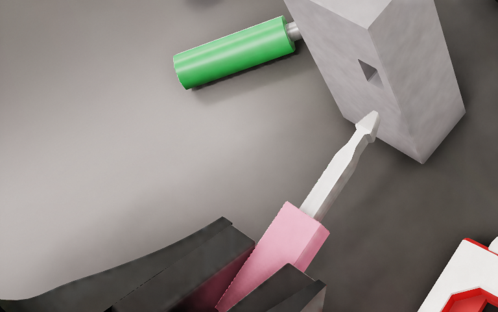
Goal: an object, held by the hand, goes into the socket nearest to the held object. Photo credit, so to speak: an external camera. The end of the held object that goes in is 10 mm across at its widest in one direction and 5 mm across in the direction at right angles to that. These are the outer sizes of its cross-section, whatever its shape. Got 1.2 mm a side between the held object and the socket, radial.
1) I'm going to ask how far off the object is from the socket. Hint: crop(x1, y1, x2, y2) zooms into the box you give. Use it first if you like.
crop(250, 30, 460, 240)
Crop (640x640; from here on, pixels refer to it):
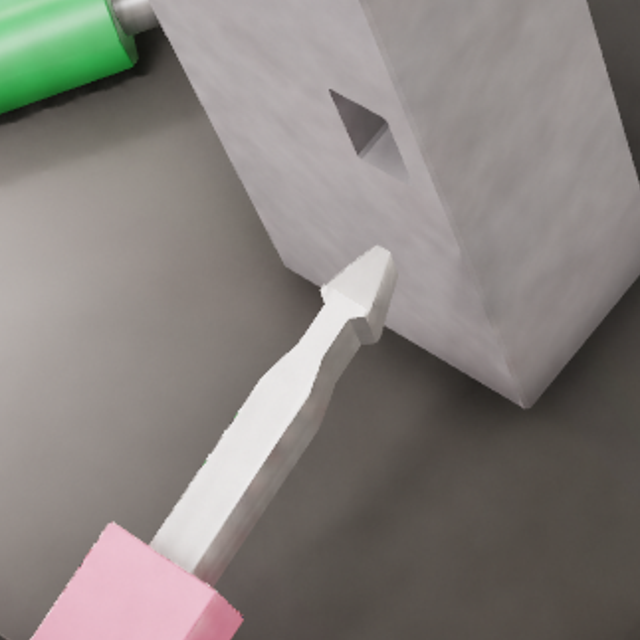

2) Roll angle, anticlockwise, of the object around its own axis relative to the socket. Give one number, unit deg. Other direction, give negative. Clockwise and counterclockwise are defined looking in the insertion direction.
-15.0

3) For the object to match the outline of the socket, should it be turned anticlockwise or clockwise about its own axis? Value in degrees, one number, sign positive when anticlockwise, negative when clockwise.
15.0

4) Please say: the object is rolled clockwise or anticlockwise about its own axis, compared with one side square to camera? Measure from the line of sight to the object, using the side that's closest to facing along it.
Anticlockwise

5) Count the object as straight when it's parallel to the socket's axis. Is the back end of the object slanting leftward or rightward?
It slants rightward.

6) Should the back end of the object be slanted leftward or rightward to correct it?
It should be slanted leftward.

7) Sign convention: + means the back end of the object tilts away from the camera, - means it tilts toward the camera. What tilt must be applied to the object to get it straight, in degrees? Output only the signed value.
-6.1

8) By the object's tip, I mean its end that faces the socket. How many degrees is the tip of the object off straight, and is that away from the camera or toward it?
6.1°, toward the camera

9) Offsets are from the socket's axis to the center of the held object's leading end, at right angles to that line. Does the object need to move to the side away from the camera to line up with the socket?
Yes

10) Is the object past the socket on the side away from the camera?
No
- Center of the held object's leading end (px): (388, 258)
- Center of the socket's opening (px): (371, 138)
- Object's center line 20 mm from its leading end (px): (270, 434)
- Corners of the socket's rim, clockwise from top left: (327, 87), (385, 118), (415, 189), (358, 157)
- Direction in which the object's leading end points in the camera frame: [0.56, -0.83, 0.06]
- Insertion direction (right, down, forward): [0.65, -0.75, 0.16]
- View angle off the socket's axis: 71.7°
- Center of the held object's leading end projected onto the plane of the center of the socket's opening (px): (449, 184)
